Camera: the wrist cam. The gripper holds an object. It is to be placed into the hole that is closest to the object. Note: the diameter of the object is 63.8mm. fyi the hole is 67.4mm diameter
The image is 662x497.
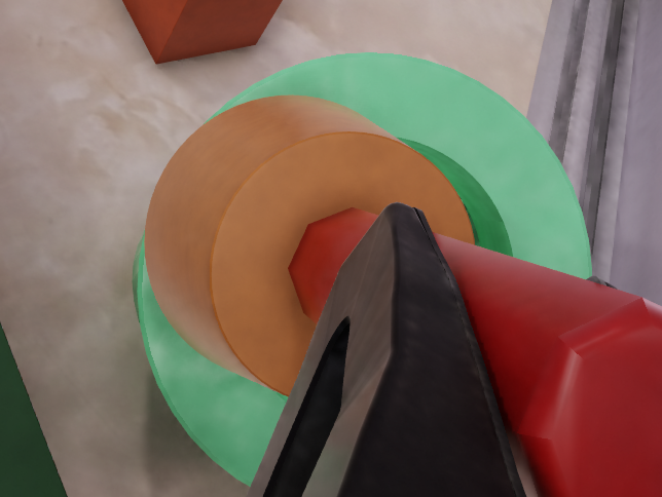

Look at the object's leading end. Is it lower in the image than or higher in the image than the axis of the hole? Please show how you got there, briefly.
Leading end at (291, 237), hole at (375, 280)
Gap along the axis ≈ 4.6 mm
Pushed straight in, it lands at (289, 236)
Its miss has a component of 44.6 px up in the image
Scale that way ≈ 4.37 px/mm
Offset = 44.6 / 4.37 = 10.2 mm
Answer: higher

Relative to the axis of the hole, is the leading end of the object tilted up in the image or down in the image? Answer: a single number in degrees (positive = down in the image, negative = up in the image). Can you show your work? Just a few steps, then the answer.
Leading end at (291, 237)
50 mm back along its center line: (346, 267)
If it were straight, that would be at (313, 247)
The difference has a component of 20.8 px down in the image
At about 5.72 px/mm, that's 20.8 / 5.72 = 3.6 mm
Its back end leans asin(3.6 / 50) = 4° that way, so its leading end points up in the image
Answer: -4

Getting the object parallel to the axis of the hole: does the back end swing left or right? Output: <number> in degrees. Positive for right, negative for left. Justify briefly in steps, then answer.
Leading end at (291, 237)
50 mm back along its center line: (346, 267)
If it were straight, that would be at (313, 247)
The difference has a component of 33.3 px right
At about 5.66 px/mm, that's 33.3 / 5.66 = 5.9 mm
Its back end leans asin(5.9 / 50) = 7° that way, so its leading end points left
Answer: -7
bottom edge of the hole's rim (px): (374, 428)
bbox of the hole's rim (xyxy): [228, 135, 514, 428]
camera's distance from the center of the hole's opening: 23.4 cm
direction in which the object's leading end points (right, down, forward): [-0.31, 0.01, 0.95]
